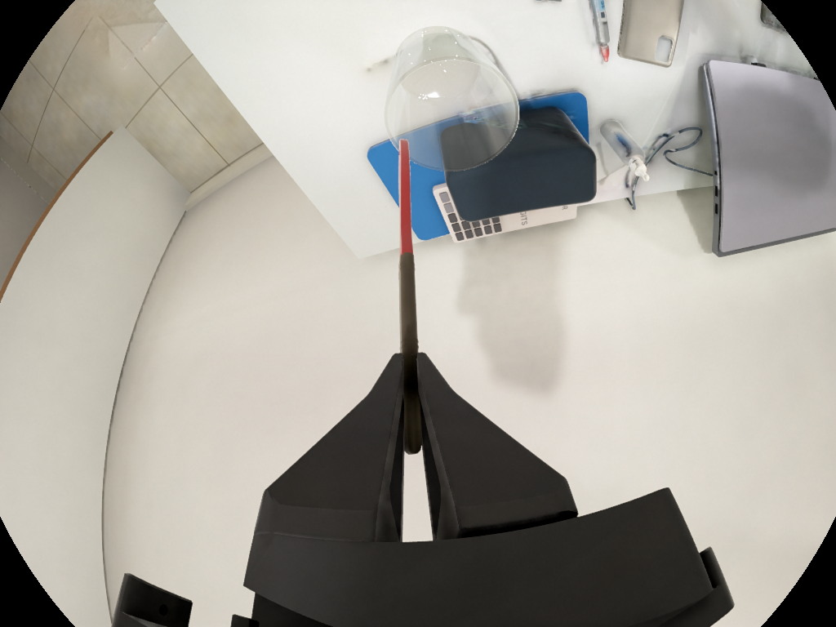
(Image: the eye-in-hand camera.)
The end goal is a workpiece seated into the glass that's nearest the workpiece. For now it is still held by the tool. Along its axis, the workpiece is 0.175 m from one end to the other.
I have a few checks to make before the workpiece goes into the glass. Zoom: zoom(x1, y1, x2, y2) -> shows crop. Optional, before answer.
zoom(210, 0, 570, 360)
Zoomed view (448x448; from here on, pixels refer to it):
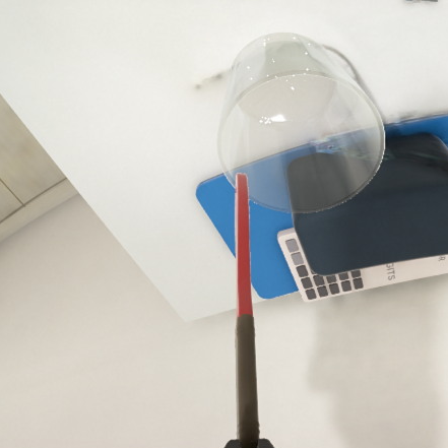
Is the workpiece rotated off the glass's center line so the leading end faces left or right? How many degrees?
Left, 0.6°
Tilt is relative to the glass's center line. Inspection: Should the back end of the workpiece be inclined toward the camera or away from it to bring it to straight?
The back end should be inclined 2.4° toward the camera.
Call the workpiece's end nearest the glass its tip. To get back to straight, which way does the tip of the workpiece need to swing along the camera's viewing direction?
Away from the camera
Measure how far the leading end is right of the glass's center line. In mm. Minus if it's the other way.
-31.7
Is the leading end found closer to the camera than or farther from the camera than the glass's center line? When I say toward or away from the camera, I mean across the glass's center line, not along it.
Farther
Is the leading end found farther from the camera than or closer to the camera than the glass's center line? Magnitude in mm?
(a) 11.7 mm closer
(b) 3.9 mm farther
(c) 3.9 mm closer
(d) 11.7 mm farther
d
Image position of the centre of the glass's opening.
(302, 148)
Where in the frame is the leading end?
(241, 175)
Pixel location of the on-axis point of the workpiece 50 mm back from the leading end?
(242, 237)
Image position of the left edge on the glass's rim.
(222, 156)
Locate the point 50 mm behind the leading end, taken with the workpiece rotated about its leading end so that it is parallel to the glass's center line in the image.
(240, 234)
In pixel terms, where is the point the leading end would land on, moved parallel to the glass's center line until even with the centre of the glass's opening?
(241, 174)
